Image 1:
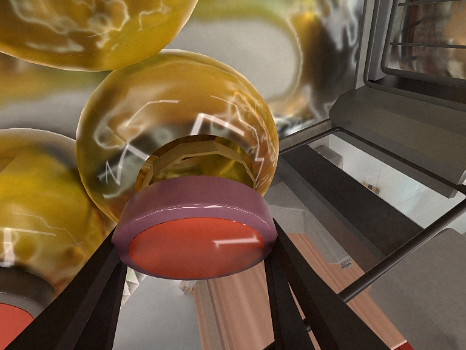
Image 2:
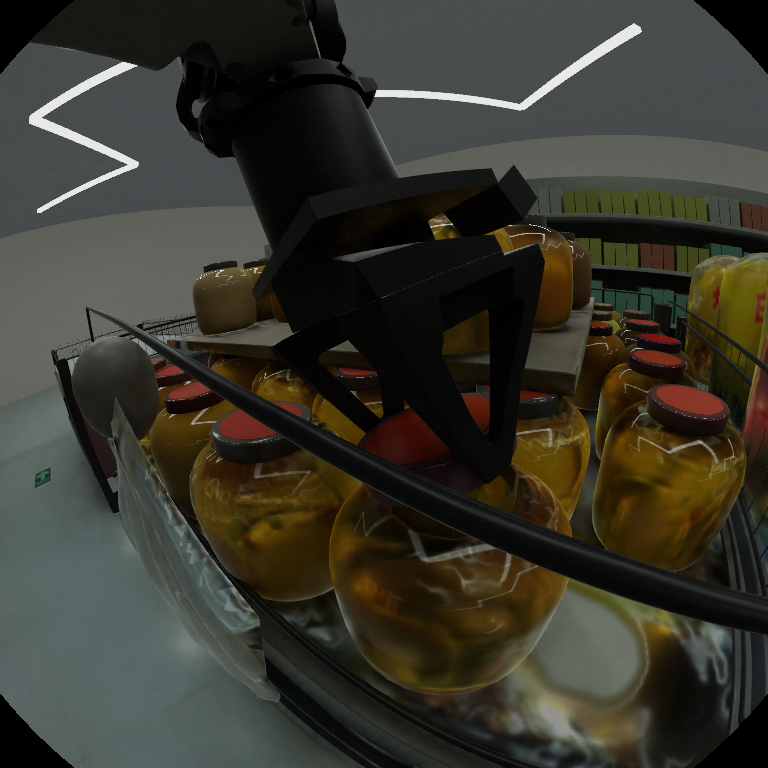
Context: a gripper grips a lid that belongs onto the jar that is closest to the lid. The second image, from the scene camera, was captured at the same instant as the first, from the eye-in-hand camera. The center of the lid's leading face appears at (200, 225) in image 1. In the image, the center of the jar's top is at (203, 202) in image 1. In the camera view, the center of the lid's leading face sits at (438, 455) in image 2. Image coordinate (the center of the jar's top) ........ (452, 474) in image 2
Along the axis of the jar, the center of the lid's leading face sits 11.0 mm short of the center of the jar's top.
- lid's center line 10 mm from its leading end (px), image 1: (199, 244)
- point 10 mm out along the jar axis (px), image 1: (207, 215)
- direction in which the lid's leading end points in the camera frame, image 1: [-0.10, -0.70, 0.70]
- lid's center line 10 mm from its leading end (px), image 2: (431, 436)
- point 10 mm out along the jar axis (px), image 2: (452, 456)
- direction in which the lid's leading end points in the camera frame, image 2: [0.34, 0.91, 0.23]
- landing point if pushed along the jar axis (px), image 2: (438, 475)
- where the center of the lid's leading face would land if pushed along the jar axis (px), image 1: (196, 210)
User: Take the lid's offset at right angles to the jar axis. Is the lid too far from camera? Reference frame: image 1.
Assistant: Yes
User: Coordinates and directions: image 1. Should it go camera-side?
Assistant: Yes.
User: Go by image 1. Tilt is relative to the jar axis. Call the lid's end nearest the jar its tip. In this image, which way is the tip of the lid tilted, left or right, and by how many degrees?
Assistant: Right, 14 degrees
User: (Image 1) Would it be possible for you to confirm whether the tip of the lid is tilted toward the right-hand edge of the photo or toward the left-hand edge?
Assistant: It is tilted toward the right-hand edge.
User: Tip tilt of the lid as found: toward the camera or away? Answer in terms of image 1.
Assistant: As found, the tip is tilted 8° toward the camera.
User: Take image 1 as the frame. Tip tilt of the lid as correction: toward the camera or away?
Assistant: As correction, the tip should be tilted 8° away from the camera.
